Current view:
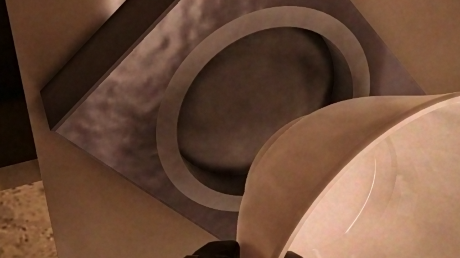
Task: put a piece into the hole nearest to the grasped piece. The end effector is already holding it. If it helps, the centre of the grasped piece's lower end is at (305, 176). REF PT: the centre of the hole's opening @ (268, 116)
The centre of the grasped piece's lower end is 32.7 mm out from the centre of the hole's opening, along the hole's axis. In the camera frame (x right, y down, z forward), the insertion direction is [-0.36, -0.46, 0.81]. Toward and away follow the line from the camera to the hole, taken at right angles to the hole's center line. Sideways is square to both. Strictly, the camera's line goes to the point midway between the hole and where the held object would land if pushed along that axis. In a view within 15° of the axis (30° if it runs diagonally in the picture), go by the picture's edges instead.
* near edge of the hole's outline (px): (216, 54)
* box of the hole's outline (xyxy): [176, 26, 353, 195]
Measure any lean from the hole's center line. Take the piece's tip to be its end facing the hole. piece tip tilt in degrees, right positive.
-8
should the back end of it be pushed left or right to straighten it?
left
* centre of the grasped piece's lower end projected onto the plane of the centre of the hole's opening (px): (270, 135)
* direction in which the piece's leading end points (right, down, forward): [-0.46, -0.37, 0.81]
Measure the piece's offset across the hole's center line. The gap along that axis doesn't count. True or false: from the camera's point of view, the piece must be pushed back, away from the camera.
False
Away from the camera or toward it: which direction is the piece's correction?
Toward the camera.
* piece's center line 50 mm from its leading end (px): (389, 246)
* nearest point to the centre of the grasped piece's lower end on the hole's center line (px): (303, 157)
